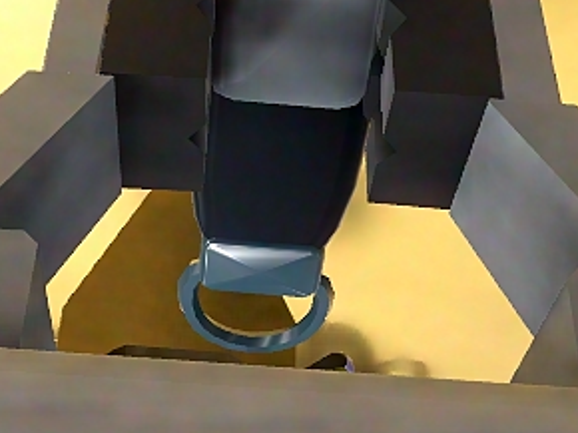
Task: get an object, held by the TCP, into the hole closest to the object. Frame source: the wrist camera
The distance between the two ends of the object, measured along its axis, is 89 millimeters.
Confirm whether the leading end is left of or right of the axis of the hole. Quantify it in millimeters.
Right, 10.2 mm
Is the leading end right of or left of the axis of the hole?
Right
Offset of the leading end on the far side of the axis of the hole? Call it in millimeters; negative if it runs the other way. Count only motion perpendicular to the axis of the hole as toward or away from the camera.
1.3
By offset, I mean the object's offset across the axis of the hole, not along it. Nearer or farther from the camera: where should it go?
nearer
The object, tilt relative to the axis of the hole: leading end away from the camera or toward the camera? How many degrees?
Toward, 1 deg
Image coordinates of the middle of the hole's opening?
x=174, y=373
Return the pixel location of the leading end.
x=247, y=347
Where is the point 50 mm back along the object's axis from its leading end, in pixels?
x=284, y=91
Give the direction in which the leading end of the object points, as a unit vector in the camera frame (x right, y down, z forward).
[-0.05, 0.74, 0.67]
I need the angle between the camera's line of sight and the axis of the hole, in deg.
31 deg
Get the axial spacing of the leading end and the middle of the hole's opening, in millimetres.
6.2 mm
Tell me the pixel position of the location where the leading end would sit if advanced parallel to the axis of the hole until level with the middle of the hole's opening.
x=244, y=371
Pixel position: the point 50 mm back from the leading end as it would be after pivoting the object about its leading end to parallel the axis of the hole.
x=280, y=95
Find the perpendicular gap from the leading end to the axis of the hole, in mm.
10.3 mm
